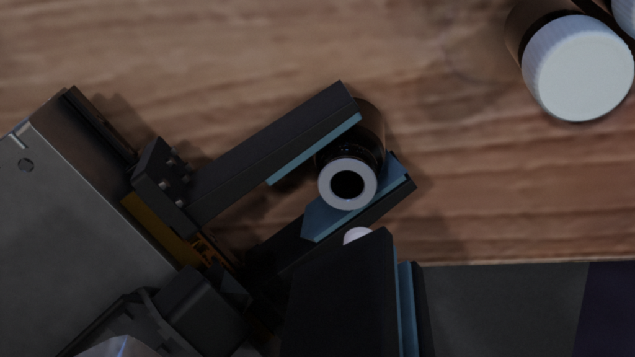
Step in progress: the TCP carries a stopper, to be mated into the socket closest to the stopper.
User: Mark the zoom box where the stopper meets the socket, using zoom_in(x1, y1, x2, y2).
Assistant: zoom_in(290, 140, 430, 280)
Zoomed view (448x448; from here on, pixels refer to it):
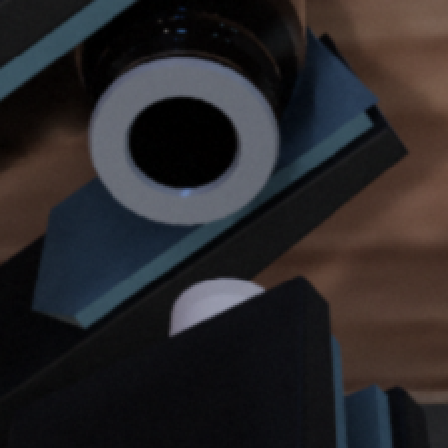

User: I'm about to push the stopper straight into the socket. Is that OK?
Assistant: Not yet. Tilt the stopper's back end 9° towards the camera, pivoting on its leading end. Move the stopper 4.9 mm left and 5.5 mm towards the camera. Then push it straight in.
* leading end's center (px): (226, 317)
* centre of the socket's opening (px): (182, 147)
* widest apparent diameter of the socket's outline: 111 px
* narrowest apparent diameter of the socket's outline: 94 px
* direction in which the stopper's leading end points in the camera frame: [0.05, -0.62, 0.78]
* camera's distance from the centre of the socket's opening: 19.7 cm
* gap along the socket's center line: 21.1 mm
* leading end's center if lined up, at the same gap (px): (174, 264)
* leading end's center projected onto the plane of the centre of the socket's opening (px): (229, 196)
